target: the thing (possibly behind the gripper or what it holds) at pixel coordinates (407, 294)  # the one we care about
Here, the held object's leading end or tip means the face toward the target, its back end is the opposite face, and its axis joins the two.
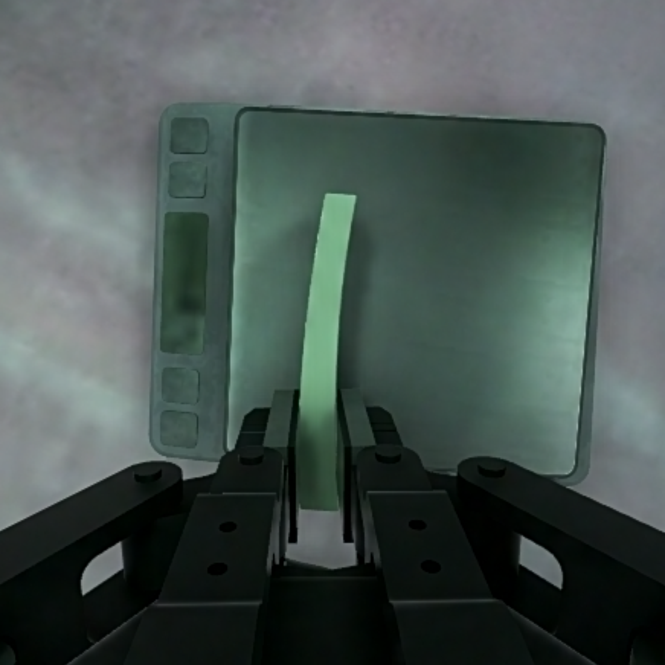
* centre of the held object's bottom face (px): (323, 345)
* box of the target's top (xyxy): [214, 103, 609, 485]
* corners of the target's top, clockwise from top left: (234, 103), (609, 121), (581, 485), (214, 459)
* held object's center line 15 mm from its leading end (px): (324, 353)
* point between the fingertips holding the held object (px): (317, 435)
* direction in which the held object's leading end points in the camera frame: [-0.01, -0.09, 1.00]
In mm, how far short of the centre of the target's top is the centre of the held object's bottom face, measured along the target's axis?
Unclear when looking along the axis: probably 0 to 12 mm. A look from the side would settle it.
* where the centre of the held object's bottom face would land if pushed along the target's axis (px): (323, 343)
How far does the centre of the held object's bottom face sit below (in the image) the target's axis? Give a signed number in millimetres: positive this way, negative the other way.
13.7
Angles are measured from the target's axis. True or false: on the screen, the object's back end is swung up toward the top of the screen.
False
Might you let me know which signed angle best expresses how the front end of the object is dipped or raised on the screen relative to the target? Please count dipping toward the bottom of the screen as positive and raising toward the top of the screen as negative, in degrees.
-4°
